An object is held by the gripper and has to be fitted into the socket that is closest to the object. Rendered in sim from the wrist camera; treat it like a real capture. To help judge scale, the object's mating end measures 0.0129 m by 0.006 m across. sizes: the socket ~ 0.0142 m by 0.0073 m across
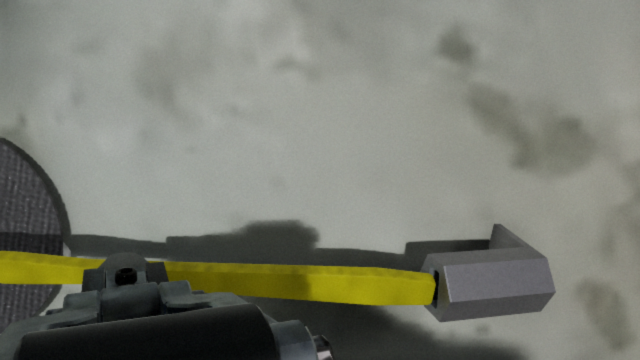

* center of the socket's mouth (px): [433, 287]
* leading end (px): [432, 289]
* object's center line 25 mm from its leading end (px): [363, 285]
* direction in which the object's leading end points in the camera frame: [1.00, 0.07, 0.06]
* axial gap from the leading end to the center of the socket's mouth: 2.1 mm
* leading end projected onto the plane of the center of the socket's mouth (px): [437, 288]
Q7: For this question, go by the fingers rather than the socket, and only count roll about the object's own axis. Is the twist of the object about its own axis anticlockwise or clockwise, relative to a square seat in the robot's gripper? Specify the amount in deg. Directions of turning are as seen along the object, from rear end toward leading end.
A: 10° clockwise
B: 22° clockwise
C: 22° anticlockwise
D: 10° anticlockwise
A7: A
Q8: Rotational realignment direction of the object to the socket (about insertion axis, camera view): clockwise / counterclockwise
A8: counterclockwise
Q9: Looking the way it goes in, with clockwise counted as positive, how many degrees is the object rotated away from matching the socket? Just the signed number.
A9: +13
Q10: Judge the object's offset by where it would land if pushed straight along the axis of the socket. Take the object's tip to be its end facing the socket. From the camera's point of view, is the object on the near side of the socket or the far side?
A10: The near side.
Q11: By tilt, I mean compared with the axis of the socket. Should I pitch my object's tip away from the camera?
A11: Yes.
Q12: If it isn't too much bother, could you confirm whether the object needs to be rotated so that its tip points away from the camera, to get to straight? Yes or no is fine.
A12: Yes
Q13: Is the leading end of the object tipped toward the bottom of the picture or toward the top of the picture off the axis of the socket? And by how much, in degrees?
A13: down, 8°
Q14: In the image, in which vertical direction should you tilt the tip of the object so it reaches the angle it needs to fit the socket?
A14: Up
